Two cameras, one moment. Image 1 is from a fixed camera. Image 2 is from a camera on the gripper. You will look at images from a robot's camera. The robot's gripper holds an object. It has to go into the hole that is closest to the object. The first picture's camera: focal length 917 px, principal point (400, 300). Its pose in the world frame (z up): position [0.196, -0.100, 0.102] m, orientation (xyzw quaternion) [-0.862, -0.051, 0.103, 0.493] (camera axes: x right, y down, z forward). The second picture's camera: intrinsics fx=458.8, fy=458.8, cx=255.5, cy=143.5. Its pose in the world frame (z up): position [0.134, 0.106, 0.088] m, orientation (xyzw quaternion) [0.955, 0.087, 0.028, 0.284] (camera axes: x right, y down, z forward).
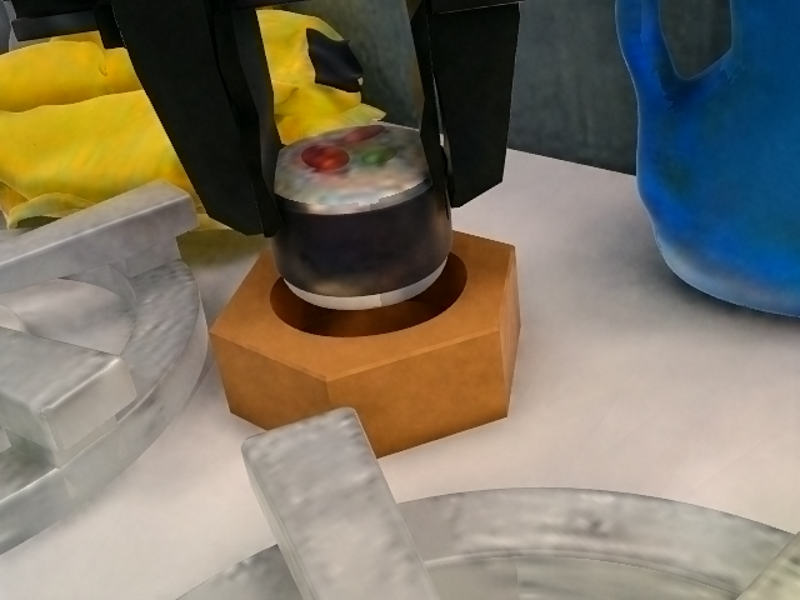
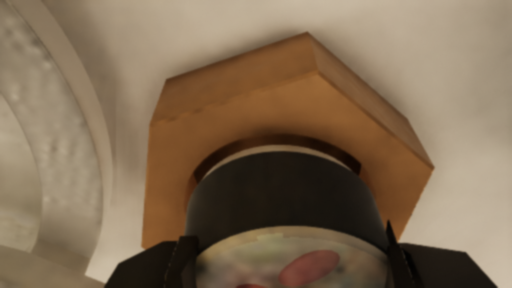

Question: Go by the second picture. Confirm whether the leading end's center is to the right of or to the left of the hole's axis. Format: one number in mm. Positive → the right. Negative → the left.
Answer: -0.1
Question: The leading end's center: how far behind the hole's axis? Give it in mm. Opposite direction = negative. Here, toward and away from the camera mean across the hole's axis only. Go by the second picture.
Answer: -3.3
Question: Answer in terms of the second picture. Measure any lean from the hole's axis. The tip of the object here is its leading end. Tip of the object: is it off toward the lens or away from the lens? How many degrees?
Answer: Toward the lens, 4°
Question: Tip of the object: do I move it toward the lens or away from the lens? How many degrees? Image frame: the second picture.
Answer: Away from the lens, 4°
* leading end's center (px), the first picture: (365, 269)
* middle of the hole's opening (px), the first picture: (367, 284)
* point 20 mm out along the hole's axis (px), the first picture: (351, 187)
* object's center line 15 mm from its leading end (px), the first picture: (353, 200)
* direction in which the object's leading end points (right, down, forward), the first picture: [0.12, 0.83, 0.55]
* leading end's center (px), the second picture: (278, 204)
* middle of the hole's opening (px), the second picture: (279, 211)
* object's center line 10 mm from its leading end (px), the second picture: (281, 244)
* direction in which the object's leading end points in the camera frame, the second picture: [-0.02, -0.60, 0.80]
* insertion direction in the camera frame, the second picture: [-0.01, -0.55, 0.84]
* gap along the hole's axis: 1.6 mm
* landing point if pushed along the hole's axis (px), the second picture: (278, 198)
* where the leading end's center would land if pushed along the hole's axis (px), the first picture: (366, 276)
